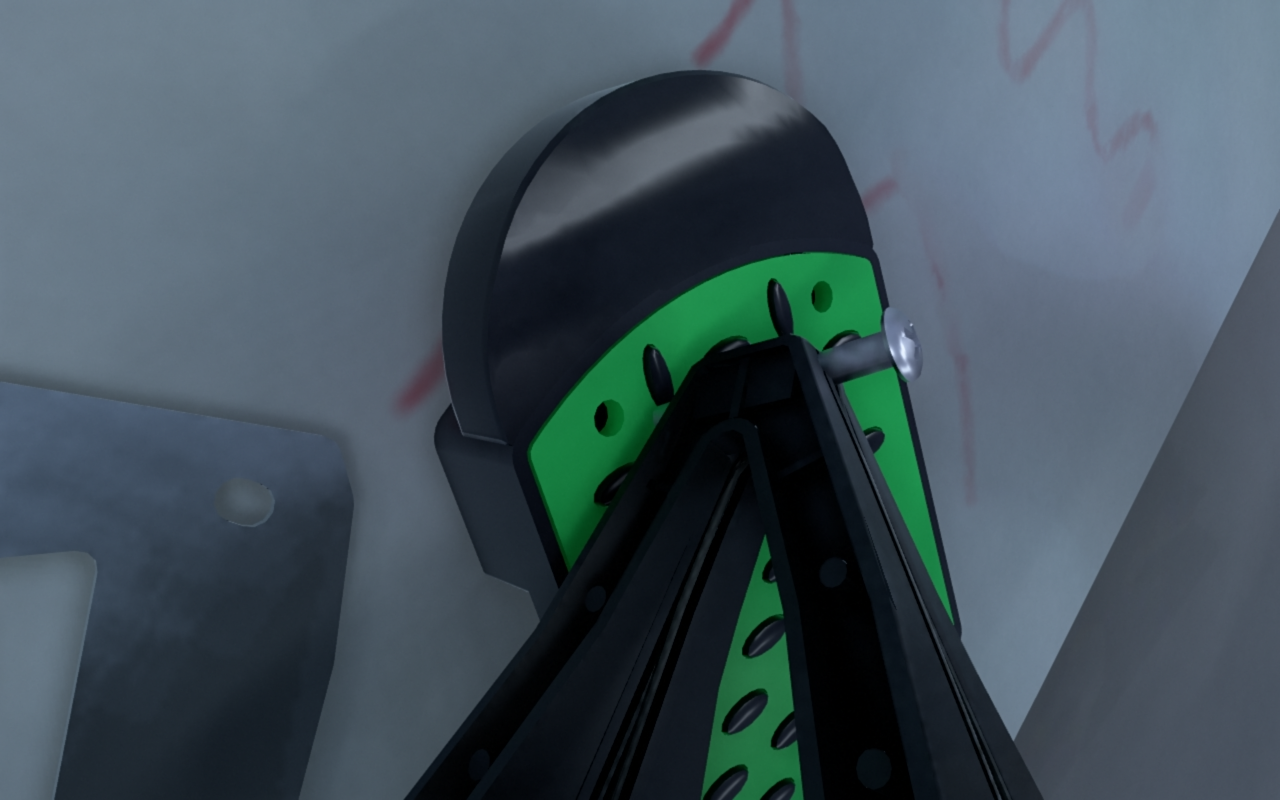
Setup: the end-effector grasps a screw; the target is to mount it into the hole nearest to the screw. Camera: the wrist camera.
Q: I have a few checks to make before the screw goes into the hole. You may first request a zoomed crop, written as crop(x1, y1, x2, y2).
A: crop(420, 260, 860, 700)
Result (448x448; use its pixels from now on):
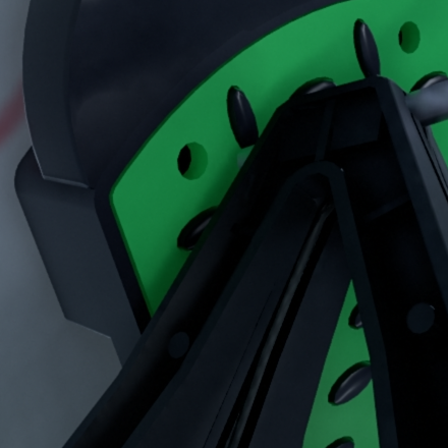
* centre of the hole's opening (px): (192, 161)
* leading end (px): (246, 165)
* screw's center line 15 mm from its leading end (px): (361, 127)
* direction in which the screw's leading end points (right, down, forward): [-0.81, 0.28, 0.52]
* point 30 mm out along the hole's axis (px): (390, 189)
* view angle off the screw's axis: 60°
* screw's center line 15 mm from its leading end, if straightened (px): (339, 178)
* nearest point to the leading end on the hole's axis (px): (206, 163)
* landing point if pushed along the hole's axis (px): (232, 163)

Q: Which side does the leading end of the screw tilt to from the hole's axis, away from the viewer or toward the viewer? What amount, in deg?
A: 17° toward

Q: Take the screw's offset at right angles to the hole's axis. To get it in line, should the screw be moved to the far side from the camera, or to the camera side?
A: To the camera side, 5.7 mm.

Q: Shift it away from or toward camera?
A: Toward

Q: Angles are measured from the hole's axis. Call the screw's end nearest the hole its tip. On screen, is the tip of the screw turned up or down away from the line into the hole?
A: down
